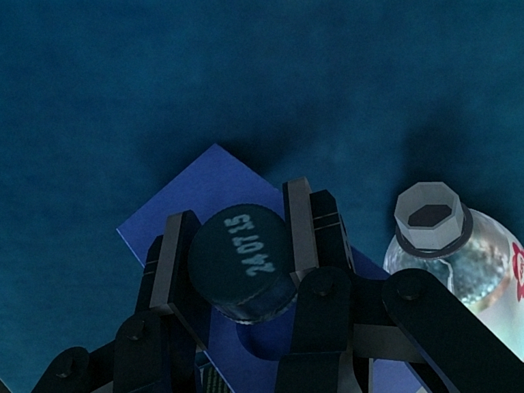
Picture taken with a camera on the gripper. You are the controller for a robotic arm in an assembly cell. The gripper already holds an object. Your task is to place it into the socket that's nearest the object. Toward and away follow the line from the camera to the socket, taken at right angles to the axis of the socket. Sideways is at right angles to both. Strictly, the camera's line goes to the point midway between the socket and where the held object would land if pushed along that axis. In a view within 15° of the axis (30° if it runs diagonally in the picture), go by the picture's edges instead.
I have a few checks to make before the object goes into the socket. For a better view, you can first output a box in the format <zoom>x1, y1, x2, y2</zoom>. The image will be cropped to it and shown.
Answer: <zoom>130, 143, 380, 393</zoom>
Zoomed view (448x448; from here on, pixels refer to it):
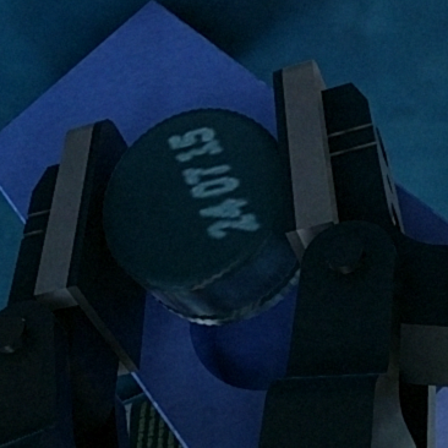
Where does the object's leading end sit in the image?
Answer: (227, 232)
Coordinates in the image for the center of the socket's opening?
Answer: (278, 294)
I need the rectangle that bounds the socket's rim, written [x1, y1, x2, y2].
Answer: [189, 208, 374, 389]
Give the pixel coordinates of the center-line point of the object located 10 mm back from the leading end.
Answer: (207, 210)
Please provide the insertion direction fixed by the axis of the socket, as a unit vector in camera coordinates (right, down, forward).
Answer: [0.43, 0.62, 0.66]
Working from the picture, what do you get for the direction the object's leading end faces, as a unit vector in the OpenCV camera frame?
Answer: [0.30, 0.47, 0.83]
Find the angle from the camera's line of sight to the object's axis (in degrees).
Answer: 28
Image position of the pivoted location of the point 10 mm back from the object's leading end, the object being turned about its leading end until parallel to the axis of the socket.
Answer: (200, 199)
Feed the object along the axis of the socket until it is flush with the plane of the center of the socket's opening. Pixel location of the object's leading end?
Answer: (260, 271)
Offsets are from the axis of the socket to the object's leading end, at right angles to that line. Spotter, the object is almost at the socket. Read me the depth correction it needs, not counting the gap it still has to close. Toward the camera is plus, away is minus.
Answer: +6 mm
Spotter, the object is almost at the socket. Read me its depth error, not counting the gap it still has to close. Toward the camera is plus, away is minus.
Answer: -6 mm
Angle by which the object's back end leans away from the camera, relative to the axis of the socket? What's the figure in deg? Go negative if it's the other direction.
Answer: -15
